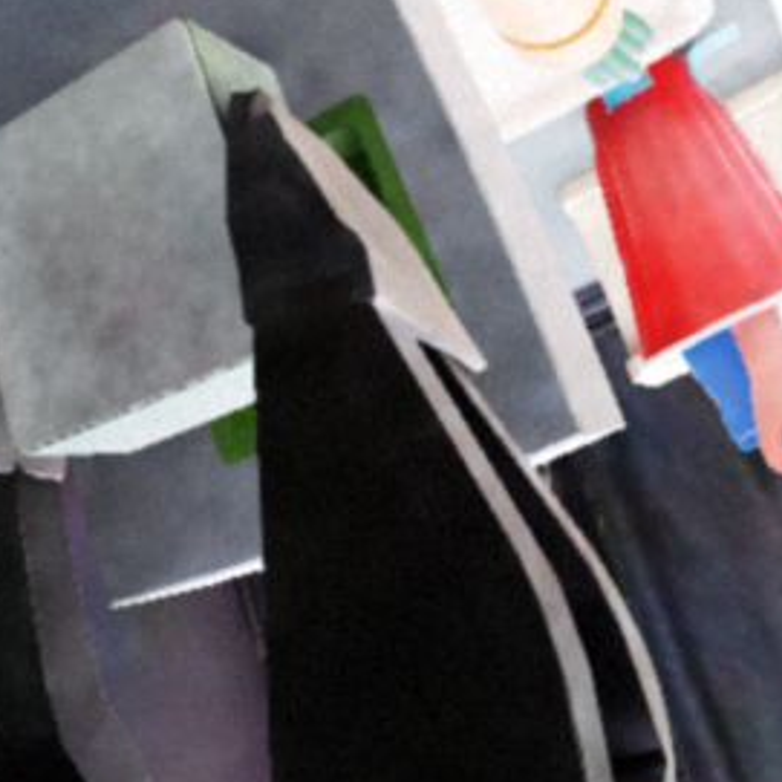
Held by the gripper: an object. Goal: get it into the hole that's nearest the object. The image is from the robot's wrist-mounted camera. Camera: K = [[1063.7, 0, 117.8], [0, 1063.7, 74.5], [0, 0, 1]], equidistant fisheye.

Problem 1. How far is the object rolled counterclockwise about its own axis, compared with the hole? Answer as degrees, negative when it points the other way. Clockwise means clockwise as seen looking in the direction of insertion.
-1
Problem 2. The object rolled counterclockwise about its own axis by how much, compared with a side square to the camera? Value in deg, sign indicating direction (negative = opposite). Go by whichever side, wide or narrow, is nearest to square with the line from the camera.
34
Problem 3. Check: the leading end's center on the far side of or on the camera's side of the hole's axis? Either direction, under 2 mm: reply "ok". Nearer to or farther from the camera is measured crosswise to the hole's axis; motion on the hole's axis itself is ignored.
Camera's side
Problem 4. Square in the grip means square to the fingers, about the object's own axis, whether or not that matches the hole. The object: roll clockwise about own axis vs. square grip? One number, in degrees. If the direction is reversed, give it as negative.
-4
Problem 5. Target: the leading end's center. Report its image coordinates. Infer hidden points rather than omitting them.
[199, 263]
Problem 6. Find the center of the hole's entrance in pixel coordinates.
[295, 281]
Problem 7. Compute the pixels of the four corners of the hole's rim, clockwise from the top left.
[166, 223], [352, 120], [443, 347], [234, 438]
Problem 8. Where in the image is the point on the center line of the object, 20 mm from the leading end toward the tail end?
[101, 241]
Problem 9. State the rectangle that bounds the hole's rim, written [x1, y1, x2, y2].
[166, 120, 443, 438]
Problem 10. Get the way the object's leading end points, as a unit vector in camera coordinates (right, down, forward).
[0.59, 0.26, 0.77]
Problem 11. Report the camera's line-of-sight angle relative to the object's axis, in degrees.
32 degrees
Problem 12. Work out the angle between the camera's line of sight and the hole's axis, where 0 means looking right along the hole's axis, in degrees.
27 degrees
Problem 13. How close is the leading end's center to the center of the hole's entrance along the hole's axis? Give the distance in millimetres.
39.2 mm
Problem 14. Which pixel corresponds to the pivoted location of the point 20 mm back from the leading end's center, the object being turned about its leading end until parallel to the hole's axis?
[101, 241]
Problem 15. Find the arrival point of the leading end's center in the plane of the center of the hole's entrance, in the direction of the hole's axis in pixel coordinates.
[333, 291]
